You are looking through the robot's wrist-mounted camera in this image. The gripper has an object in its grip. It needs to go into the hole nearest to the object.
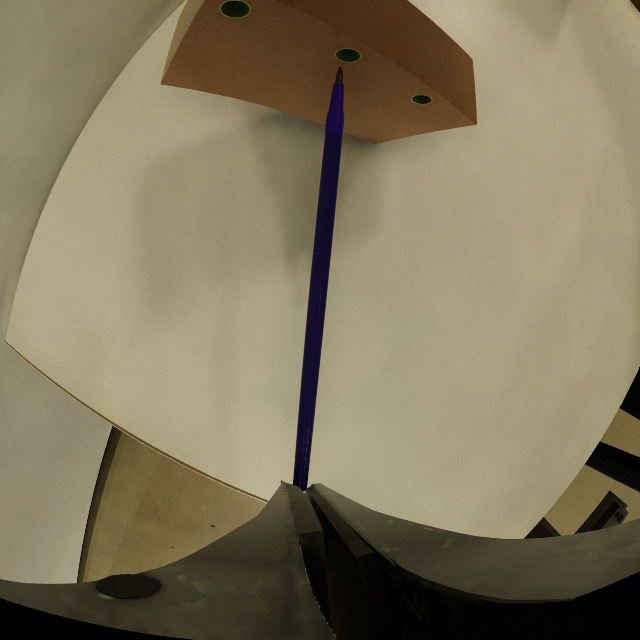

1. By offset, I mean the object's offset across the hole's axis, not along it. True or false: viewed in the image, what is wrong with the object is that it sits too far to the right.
False
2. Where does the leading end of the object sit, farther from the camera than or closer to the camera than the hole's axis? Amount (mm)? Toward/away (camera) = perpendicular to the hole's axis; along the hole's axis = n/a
Farther, 1.9 mm
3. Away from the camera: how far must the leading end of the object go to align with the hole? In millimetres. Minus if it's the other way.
-1.9
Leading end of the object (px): [340, 67]
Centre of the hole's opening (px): [348, 55]
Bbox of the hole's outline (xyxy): [335, 48, 360, 61]
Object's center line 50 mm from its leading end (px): [320, 269]
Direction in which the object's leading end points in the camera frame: [0.10, -0.97, -0.20]
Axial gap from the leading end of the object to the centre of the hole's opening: 2.7 mm
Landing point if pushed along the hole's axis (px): [341, 59]
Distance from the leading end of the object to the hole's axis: 2.5 mm
